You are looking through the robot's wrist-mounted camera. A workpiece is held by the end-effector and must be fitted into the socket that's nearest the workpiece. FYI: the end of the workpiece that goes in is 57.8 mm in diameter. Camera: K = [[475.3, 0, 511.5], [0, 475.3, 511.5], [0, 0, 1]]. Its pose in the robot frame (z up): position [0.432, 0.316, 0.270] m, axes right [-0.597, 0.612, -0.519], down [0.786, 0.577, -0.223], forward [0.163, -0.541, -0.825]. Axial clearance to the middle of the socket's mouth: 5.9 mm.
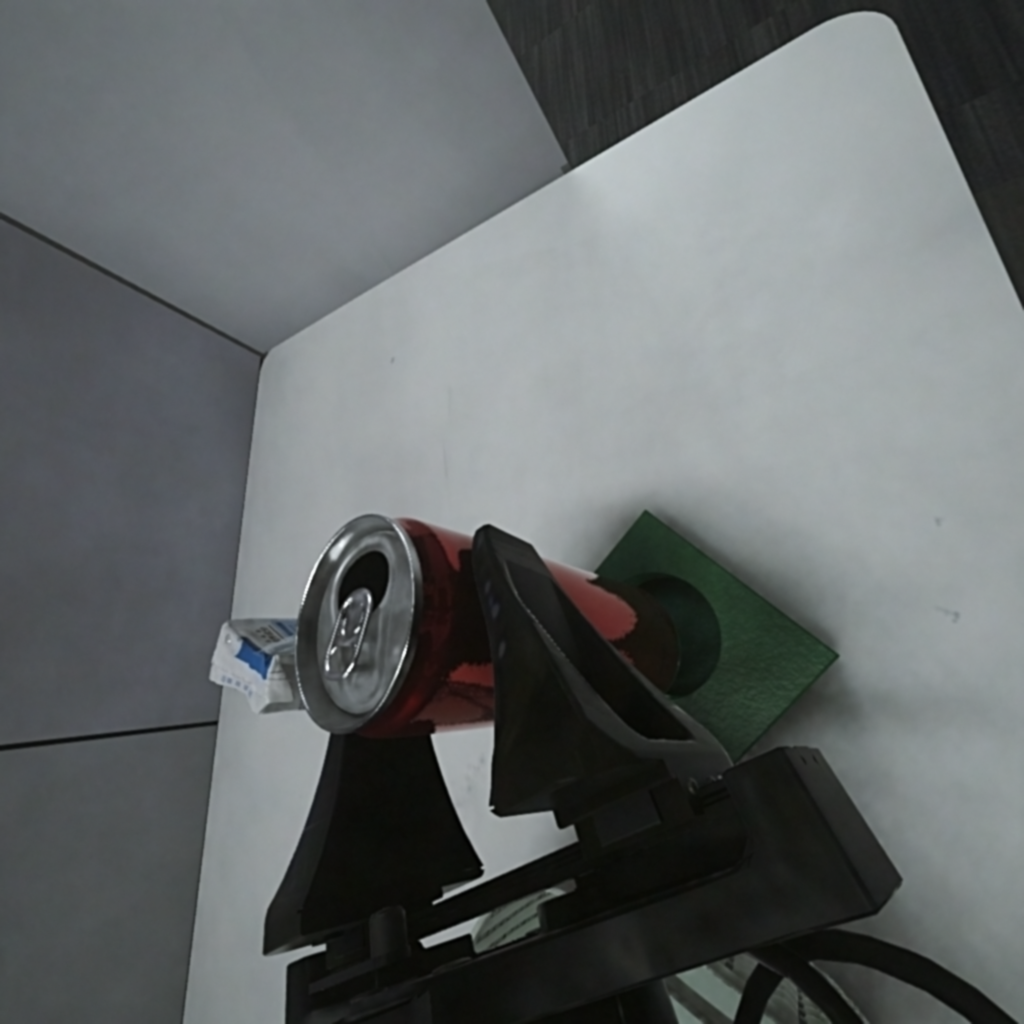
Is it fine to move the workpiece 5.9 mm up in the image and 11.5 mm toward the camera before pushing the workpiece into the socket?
Not yet. Tilt the workpiece's back end 3.4 degrees down in the image and 9.8 degrees toward the camera, pivoting on its leading end. Then make that move, and push it straight in.
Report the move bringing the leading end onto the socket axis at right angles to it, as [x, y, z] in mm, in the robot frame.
[-12.3, 4.1, 0.0]
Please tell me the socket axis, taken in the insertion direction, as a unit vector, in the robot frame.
[0.00, 0.00, -1.00]
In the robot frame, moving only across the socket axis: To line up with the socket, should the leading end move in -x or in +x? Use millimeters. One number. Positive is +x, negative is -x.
-12.3
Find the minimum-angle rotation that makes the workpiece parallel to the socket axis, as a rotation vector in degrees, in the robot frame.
[-9, -4, 0]
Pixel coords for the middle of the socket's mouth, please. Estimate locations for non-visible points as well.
[654, 634]
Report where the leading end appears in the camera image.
[627, 647]
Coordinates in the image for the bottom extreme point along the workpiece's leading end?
[629, 707]
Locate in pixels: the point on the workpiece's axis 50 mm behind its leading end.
[566, 640]
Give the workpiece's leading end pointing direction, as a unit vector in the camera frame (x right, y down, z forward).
[0.66, 0.25, 0.71]
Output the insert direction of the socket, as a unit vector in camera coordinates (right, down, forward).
[0.52, 0.22, 0.82]
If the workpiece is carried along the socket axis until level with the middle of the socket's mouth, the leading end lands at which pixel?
[631, 647]
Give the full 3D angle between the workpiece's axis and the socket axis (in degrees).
10.3 degrees
